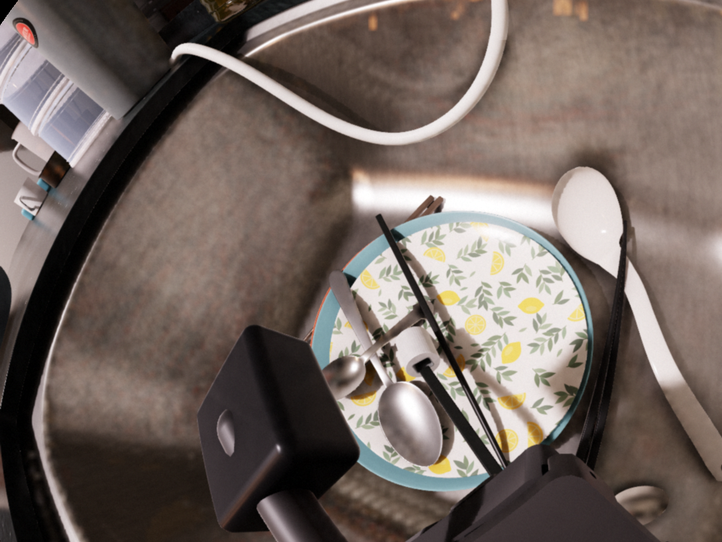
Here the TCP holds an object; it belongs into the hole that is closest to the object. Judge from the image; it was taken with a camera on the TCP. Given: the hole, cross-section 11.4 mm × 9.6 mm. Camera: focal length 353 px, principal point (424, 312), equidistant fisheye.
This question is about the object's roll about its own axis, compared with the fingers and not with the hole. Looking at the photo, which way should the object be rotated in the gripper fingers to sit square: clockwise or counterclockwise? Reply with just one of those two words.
counterclockwise
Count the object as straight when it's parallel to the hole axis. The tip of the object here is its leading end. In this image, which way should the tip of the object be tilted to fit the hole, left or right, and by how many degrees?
Right, 9 degrees
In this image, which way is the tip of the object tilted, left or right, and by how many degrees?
Left, 9 degrees
